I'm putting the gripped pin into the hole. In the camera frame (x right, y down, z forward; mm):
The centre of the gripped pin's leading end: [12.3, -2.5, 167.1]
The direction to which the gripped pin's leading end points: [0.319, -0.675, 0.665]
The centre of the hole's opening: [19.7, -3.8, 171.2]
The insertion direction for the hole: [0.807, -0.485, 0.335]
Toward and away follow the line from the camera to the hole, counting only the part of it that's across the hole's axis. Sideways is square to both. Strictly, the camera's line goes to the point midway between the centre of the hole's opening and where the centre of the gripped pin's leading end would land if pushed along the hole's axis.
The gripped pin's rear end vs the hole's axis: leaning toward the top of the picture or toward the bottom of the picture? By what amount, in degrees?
down, 25 degrees
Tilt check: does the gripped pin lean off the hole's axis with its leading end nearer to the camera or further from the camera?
further
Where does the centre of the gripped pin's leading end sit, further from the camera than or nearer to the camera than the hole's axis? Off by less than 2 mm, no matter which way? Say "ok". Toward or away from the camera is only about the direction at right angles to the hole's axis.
ok
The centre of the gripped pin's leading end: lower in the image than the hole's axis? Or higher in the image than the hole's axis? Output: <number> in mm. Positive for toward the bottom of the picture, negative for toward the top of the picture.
-3
